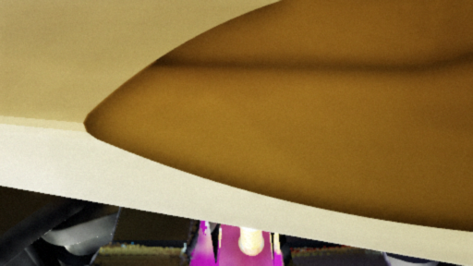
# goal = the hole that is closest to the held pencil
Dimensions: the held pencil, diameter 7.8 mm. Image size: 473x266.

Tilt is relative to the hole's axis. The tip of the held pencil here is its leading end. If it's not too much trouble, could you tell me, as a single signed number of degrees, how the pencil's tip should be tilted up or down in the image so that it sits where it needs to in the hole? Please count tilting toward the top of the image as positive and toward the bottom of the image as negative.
+21.6°
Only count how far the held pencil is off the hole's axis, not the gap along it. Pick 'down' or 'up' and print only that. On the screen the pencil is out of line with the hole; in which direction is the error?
down
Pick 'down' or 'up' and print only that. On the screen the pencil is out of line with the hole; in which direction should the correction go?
up
